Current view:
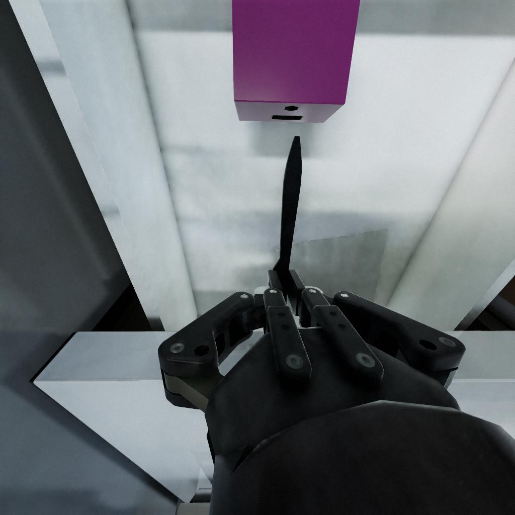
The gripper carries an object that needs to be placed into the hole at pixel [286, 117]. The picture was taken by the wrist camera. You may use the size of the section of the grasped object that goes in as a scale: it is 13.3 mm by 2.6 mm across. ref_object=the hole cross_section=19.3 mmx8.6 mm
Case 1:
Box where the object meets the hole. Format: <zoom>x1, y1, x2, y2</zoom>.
<zoom>220, 110, 350, 240</zoom>
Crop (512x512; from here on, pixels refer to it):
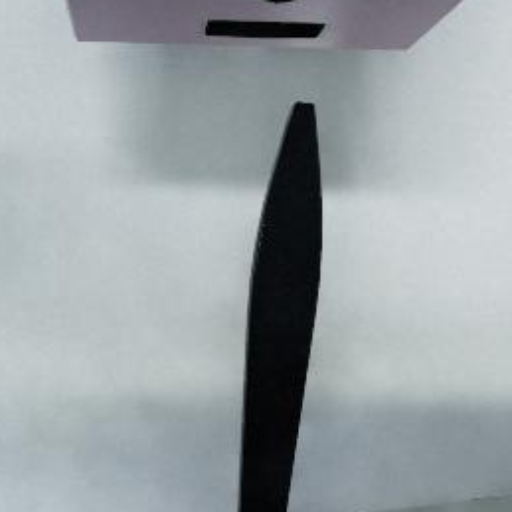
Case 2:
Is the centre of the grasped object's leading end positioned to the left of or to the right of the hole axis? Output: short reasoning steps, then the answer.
Leading end at (303, 103), hole at (263, 30)
Gap along the axis ≈ 10.2 mm
Pushed straight in, it lands at (308, 33)
Its miss has a component of 45.4 px right
Scale that way ≈ 6.05 px/mm
Offset = 45.4 / 6.05 = 7.5 mm
So: Right
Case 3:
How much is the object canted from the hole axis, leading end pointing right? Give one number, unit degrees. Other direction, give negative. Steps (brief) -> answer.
Leading end at (303, 103)
50 mm back along its center line: (275, 399)
If it were straight, that would be at (279, 399)
The difference has a component of 4.6 px left
At about 5.18 px/mm, that's 4.6 / 5.18 = 0.9 mm
Its back end leans asin(0.9 / 50) = 1° that way, so its leading end points right
So: +1
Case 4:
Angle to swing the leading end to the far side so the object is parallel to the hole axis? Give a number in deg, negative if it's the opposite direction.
-1
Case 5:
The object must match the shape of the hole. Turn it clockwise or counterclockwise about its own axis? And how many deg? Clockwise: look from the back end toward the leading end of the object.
13° counterclockwise
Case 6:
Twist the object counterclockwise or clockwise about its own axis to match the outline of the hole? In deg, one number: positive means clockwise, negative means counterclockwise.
-13
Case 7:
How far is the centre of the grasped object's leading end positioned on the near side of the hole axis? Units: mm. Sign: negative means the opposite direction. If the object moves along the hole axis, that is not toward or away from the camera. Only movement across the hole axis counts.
-2.3
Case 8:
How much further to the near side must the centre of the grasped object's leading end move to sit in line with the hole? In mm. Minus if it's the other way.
+2.3
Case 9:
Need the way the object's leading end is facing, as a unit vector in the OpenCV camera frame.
[0.04, -0.94, -0.33]
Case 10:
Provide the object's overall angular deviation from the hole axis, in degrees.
2
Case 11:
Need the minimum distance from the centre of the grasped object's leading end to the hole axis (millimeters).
7.9
